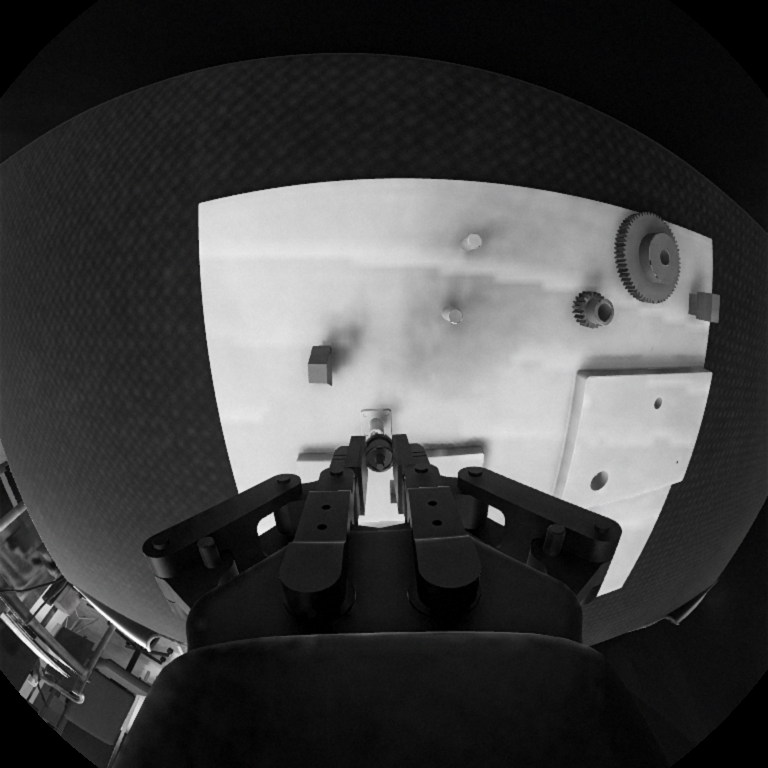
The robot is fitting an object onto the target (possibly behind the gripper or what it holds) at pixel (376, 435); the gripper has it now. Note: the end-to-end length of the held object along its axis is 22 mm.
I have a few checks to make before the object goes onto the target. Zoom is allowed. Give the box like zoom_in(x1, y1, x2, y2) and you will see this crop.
zoom_in(310, 390, 410, 490)
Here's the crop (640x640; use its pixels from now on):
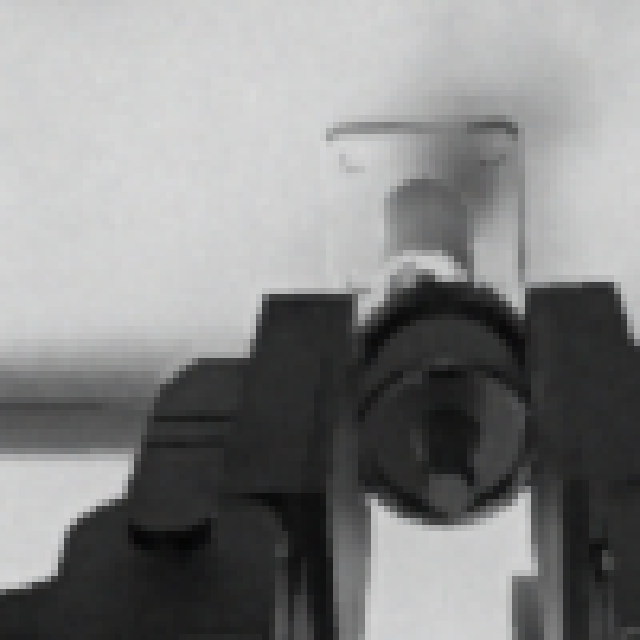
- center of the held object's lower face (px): (444,364)
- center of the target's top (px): (424,290)
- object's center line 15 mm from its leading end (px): (446,448)
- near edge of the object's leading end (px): (443,276)
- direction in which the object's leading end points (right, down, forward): [-0.02, -0.22, 0.97]
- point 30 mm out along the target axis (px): (424,470)
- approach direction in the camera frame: [-0.02, -0.30, 0.96]
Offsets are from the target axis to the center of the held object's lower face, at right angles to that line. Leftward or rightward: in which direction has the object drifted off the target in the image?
Rightward
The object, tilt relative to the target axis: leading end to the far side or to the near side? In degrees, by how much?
far side, 4°
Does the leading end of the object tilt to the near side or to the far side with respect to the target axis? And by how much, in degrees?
far side, 4°
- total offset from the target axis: 2.4 mm
